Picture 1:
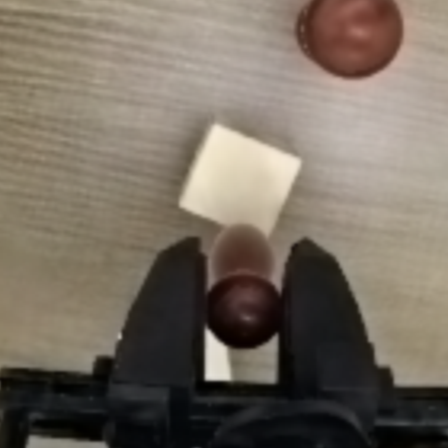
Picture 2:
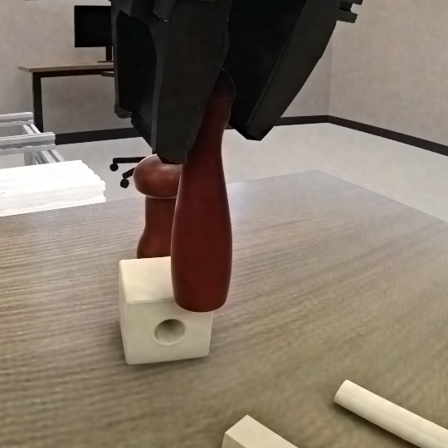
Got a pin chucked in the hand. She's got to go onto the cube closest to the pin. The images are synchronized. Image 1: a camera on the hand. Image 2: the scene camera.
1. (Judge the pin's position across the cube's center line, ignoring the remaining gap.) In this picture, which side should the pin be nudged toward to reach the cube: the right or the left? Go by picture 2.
It should be nudged toward the left.
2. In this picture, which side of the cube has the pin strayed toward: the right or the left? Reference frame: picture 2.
It has strayed toward the right.
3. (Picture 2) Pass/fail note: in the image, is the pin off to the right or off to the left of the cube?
Off to the right
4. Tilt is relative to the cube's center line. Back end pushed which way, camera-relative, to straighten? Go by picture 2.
Toward the camera.
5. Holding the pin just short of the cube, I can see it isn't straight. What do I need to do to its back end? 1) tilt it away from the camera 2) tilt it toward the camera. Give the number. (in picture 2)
2
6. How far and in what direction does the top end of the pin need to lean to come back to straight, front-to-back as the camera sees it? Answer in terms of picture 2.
2° toward the camera
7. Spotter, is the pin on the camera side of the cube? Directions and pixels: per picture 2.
Yes
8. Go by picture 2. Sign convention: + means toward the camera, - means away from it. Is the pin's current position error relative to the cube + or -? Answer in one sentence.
The error is +.
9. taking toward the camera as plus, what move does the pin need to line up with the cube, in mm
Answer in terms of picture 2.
-15.8 mm
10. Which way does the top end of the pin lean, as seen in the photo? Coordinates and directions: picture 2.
Left
